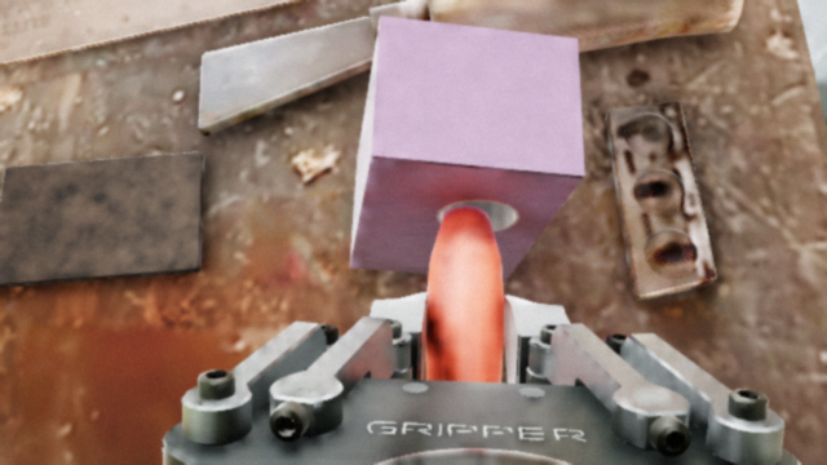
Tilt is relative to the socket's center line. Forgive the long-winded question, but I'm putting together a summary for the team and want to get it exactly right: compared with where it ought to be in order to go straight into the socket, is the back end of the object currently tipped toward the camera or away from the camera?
Toward
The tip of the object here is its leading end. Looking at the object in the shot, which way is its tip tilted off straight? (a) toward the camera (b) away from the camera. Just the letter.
b
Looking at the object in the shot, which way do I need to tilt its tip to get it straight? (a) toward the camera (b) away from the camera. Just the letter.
a
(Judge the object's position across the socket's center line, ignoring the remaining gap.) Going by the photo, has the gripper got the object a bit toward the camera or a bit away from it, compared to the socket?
A bit toward the camera, 13 mm.
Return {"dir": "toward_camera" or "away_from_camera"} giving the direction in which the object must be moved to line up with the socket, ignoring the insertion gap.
{"dir": "away_from_camera"}
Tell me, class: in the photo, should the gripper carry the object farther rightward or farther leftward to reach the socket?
It should carry it farther rightward.
